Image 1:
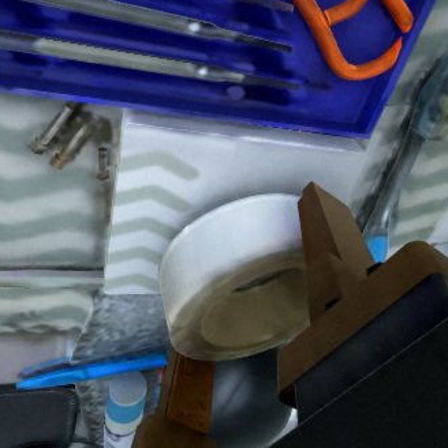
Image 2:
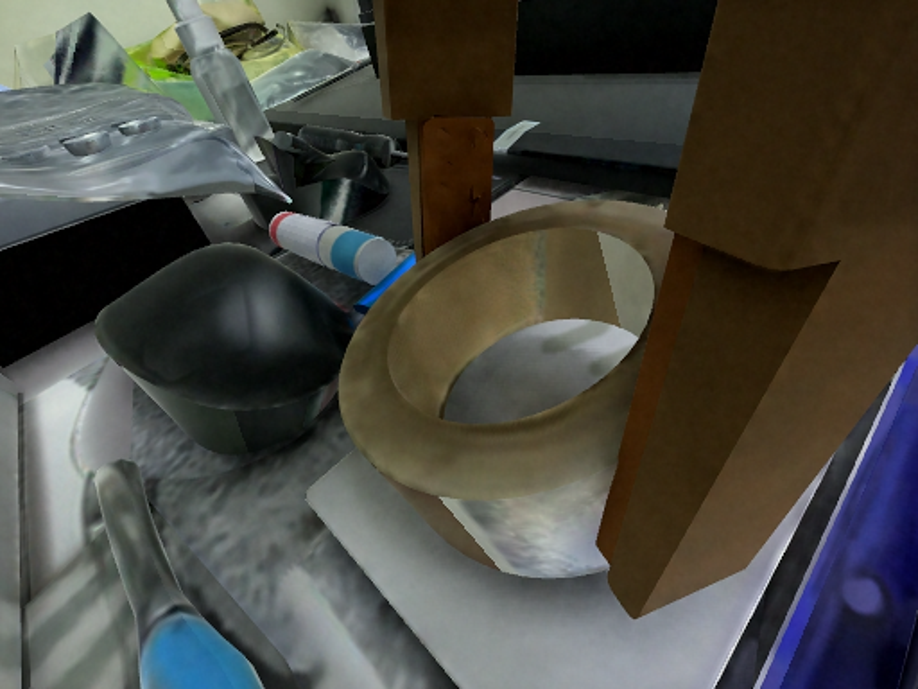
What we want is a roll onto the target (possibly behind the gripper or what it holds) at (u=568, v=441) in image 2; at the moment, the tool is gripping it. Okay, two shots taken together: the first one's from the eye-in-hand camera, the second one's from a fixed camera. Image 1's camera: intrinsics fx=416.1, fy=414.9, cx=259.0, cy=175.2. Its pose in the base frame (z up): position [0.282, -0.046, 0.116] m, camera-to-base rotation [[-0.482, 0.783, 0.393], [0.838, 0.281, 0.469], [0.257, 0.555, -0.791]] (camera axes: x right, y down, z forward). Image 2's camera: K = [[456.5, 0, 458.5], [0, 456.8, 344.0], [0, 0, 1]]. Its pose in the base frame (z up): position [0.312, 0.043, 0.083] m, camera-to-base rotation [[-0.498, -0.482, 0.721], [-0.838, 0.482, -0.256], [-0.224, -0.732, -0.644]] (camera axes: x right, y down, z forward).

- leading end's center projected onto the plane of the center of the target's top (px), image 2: (553, 441)
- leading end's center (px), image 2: (546, 398)
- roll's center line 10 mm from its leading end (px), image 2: (527, 356)
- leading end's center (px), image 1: (245, 255)
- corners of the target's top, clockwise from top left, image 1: (122, 122), (371, 153), (305, 292), (101, 296)
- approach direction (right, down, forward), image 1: [-0.26, -0.56, 0.79]
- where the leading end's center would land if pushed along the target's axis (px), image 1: (237, 231)
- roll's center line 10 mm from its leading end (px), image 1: (255, 283)

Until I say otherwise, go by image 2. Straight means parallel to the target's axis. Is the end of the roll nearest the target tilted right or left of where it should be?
right

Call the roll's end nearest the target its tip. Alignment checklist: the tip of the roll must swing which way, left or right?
left
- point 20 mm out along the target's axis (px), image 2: (559, 360)
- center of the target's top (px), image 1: (234, 226)

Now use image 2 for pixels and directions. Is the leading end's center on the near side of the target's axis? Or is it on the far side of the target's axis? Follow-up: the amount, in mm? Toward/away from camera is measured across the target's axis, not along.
0.3 mm to the far side
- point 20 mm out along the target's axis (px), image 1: (248, 271)
